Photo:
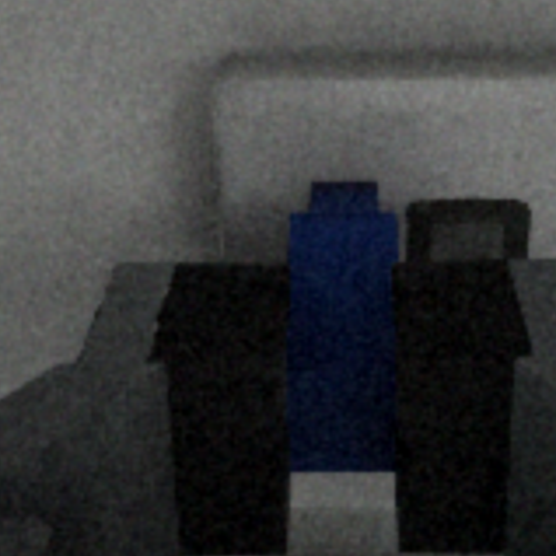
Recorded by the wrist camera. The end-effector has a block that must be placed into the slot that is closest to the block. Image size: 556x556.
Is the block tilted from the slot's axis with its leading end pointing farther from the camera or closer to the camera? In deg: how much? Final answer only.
1.2° closer
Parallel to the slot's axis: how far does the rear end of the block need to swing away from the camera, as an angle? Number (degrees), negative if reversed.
-1.2
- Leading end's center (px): (343, 263)
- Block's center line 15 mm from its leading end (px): (342, 345)
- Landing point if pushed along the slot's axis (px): (344, 261)
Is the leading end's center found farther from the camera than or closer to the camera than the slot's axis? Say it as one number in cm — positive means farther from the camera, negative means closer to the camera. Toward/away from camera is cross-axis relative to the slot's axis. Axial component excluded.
-0.59
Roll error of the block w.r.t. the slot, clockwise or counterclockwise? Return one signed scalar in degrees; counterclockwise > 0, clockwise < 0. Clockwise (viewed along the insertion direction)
-1.2
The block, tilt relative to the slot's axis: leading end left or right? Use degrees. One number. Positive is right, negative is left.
-1.1
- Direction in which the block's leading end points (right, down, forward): [-0.01, -0.35, 0.94]
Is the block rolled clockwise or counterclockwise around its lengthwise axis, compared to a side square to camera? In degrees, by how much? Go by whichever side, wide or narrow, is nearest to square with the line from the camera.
0.6° counterclockwise
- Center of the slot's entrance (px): (466, 307)
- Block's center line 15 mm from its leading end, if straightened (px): (339, 342)
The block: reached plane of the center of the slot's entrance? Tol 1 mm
Yes
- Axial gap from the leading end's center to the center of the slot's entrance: 0.05 cm
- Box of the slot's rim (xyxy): [429, 221, 505, 387]
